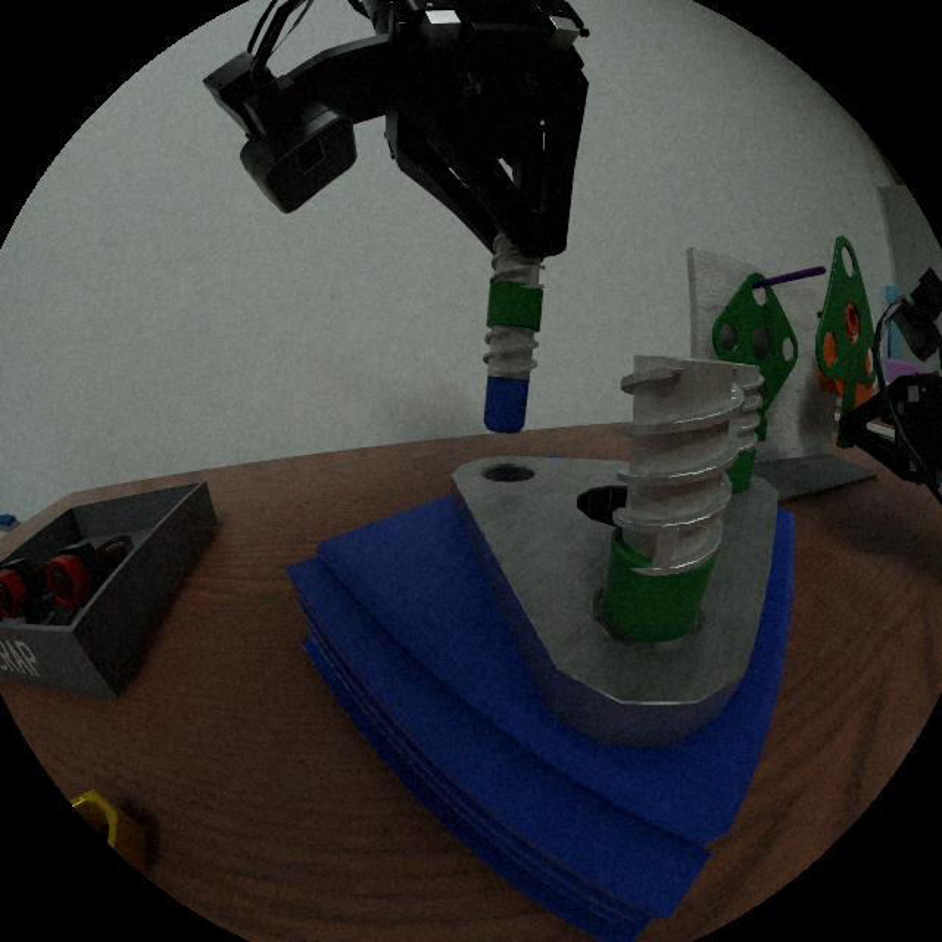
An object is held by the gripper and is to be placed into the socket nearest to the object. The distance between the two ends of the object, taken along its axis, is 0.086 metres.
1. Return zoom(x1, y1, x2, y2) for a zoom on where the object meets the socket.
zoom(390, 250, 650, 510)
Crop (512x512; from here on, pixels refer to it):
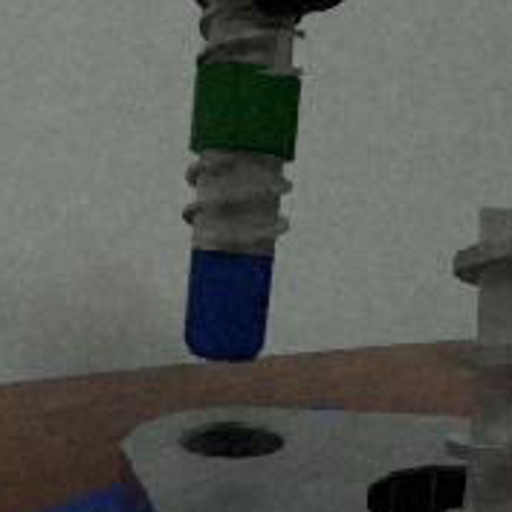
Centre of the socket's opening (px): [234, 438]
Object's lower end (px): [222, 356]
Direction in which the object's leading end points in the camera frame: [-0.08, 0.95, 0.29]
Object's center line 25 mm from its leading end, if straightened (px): [217, 226]
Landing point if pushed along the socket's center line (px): [224, 443]

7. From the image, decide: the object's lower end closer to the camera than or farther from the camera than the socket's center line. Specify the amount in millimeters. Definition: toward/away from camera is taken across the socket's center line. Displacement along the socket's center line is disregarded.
3.3 mm closer

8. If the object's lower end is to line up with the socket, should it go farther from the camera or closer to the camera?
Farther

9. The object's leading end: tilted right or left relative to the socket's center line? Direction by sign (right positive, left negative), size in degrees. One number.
-8

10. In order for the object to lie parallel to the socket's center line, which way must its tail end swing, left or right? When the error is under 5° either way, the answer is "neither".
Left

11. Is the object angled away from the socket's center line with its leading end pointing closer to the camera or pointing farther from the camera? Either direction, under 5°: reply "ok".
ok
